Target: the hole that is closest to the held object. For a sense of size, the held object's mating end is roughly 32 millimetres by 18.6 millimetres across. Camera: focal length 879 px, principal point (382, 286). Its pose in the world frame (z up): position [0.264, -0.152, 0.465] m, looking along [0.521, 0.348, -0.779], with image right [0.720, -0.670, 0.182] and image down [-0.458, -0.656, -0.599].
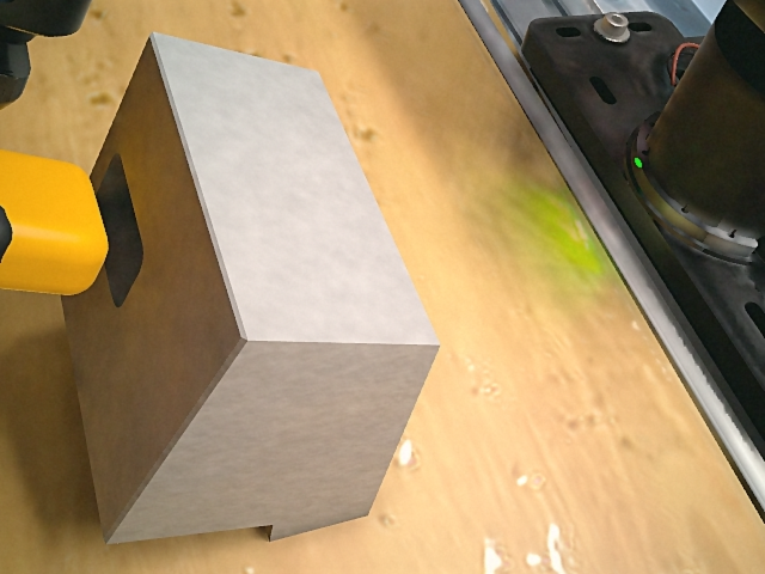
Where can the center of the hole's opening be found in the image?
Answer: (116, 229)
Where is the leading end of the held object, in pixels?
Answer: (93, 231)
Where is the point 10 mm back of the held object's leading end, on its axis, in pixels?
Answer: (46, 224)
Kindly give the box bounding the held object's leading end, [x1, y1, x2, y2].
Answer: [75, 176, 113, 288]
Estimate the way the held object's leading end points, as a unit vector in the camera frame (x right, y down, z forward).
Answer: [0.78, 0.11, 0.62]
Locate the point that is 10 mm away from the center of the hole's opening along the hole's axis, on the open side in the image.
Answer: (71, 225)
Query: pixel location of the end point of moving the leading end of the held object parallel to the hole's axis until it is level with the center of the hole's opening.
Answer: (117, 233)
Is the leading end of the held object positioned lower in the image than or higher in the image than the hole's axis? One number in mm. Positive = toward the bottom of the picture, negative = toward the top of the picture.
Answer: 0.8
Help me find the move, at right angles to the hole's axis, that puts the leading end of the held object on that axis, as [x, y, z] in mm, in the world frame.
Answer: [0.4, 0.7, 0.3]
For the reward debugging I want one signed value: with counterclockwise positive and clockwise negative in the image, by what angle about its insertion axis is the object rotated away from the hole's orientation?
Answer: 6.9°
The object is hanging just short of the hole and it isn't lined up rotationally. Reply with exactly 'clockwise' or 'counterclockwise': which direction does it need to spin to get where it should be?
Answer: clockwise
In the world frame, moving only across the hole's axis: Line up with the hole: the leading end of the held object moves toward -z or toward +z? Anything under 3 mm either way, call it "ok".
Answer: ok
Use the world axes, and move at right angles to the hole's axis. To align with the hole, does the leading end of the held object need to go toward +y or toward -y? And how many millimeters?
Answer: +y, 0.7 mm
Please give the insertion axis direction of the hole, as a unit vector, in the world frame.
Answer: [0.86, -0.37, -0.35]
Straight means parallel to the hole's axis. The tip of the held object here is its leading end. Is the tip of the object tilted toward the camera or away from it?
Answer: away
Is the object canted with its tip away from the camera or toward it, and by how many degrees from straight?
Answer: Tip away from the camera, 1.8°
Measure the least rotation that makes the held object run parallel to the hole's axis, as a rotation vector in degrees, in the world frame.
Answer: [-1, -3, 1]
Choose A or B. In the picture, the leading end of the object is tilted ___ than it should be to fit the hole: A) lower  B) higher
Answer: A
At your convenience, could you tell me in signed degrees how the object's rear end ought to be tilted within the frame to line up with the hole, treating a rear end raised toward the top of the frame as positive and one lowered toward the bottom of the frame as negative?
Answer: -2.9°
